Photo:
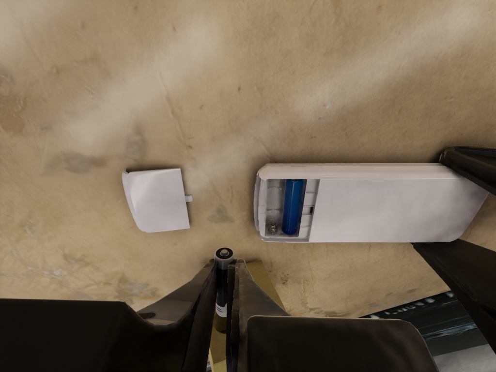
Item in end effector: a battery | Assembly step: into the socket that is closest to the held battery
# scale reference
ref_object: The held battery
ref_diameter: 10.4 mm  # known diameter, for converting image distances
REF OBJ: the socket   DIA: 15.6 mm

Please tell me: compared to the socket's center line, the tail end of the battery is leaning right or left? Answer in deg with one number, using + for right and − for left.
+1
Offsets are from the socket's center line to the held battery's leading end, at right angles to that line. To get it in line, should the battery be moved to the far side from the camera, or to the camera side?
To the far side from the camera, 3 mm.
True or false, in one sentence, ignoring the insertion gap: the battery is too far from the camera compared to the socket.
False, it is not too far from the camera.
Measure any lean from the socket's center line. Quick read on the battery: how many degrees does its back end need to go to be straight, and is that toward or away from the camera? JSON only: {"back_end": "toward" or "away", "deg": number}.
{"back_end": "toward", "deg": 8}
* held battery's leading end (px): (224, 309)
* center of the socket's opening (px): (225, 320)
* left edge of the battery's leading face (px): (215, 310)
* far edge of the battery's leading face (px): (224, 302)
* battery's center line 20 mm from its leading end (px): (224, 284)
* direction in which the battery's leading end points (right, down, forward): [-0.03, 0.89, 0.45]
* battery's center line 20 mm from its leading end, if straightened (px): (224, 289)
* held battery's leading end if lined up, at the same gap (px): (225, 305)
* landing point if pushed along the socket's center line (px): (225, 325)
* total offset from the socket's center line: 3 mm
